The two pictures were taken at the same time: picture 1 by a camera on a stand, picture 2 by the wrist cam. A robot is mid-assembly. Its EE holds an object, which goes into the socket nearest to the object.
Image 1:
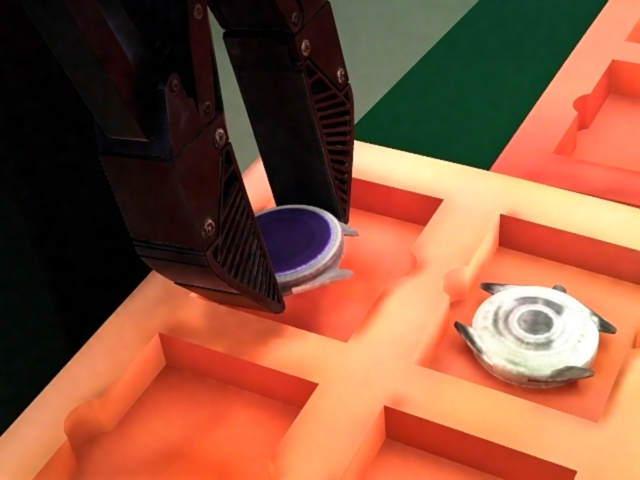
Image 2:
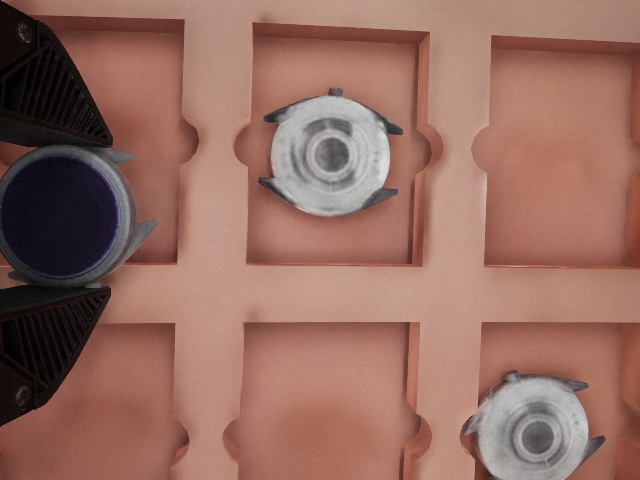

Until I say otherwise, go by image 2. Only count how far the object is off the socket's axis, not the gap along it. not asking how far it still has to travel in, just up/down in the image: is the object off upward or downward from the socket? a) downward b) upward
a
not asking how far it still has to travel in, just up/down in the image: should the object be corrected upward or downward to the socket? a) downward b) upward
b
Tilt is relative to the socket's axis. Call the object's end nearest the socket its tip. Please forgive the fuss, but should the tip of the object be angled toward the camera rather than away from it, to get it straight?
No
